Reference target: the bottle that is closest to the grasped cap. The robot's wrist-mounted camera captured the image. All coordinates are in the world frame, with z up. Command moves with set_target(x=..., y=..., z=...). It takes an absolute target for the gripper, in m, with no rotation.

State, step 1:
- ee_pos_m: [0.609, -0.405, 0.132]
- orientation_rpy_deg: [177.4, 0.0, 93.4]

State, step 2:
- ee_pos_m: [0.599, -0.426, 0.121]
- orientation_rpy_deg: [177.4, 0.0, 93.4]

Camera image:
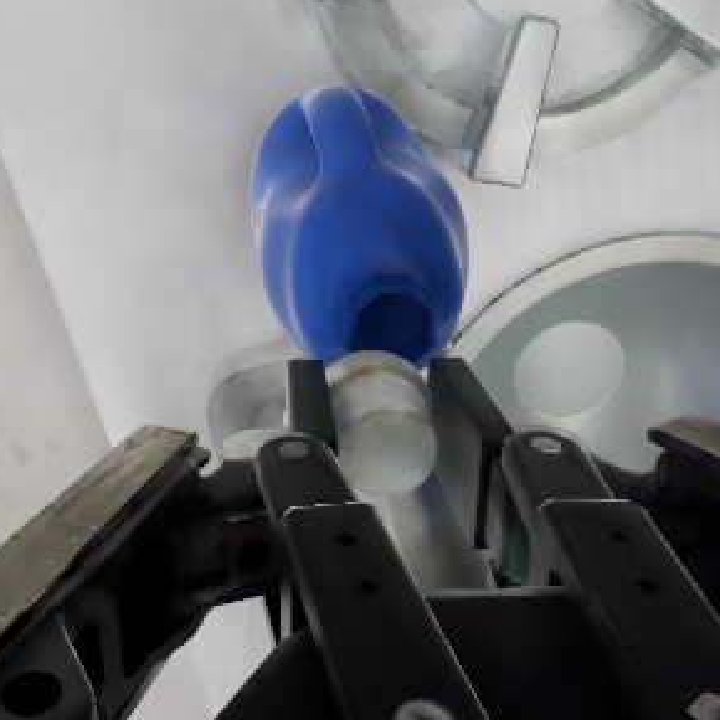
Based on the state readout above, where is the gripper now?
[0.599, -0.426, 0.121]

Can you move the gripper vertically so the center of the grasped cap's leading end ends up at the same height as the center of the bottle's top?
set_target(x=0.599, y=-0.426, z=0.118)
